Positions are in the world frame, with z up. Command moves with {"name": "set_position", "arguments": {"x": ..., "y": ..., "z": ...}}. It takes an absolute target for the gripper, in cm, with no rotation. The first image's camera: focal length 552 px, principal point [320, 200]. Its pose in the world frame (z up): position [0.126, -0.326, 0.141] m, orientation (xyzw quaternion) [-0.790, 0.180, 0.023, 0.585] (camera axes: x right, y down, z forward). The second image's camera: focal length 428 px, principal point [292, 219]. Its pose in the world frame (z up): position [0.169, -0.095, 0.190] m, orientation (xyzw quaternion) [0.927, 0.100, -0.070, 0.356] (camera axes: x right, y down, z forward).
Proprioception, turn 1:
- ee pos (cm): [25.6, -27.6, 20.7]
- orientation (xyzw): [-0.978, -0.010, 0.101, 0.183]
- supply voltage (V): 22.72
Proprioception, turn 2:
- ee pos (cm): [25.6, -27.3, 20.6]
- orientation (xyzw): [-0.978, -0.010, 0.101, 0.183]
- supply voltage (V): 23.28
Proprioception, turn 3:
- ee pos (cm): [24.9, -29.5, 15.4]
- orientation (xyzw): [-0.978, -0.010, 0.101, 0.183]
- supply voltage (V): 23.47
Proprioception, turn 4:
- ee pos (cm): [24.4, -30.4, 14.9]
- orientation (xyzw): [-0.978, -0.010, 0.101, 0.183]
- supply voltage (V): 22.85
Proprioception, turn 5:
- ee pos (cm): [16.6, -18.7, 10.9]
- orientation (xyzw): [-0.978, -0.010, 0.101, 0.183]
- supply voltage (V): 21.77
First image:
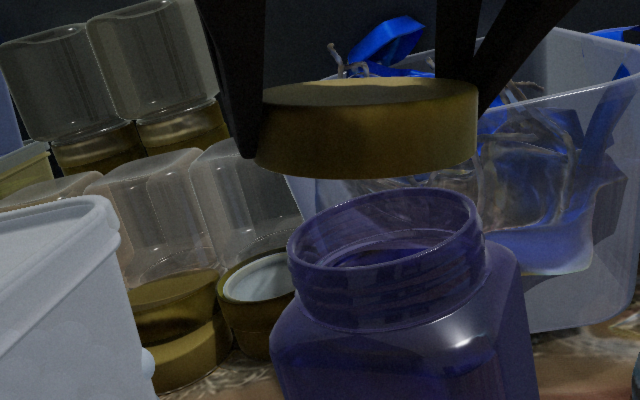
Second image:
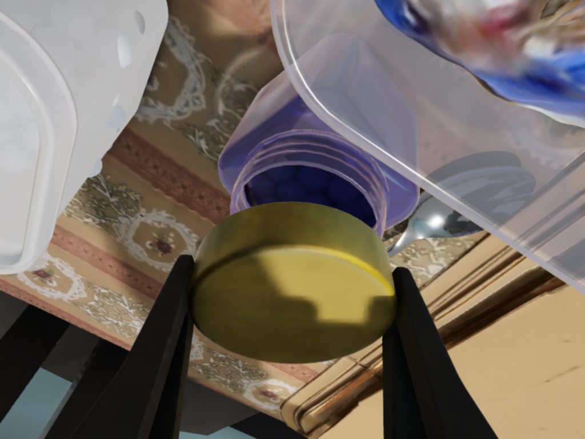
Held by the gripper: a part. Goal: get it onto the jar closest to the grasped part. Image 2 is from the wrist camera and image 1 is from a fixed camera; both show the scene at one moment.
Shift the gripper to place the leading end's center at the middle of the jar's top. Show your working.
Now at [16.6, -18.7, 10.9]
Move by [0.0, 0.0, -2.1]
x: 16.6 + 0.0 = 16.6
y: -18.7 + 0.0 = -18.7
z: 10.9 - 2.1 = 8.8
Answer: {"name": "set_position", "arguments": {"x": 16.6, "y": -18.7, "z": 8.8}}

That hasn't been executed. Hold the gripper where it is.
{"name": "set_position", "arguments": {"x": 16.6, "y": -18.7, "z": 10.9}}
